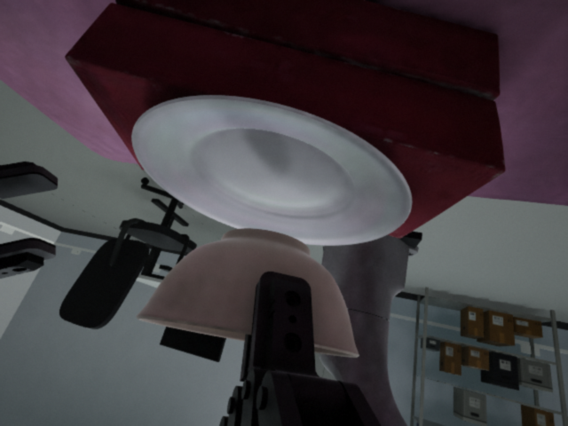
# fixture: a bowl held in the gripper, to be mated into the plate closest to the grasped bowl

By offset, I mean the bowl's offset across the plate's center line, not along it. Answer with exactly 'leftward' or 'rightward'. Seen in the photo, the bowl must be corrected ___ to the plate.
leftward
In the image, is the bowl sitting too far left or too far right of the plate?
Right
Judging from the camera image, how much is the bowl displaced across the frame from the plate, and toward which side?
7.9 mm toward the right
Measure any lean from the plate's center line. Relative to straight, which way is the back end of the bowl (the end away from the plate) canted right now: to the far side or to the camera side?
Camera side
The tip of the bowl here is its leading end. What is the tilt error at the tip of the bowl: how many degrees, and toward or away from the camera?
3° away from the camera
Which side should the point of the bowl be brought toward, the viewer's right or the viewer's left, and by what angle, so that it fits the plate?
The viewer's right, 4°
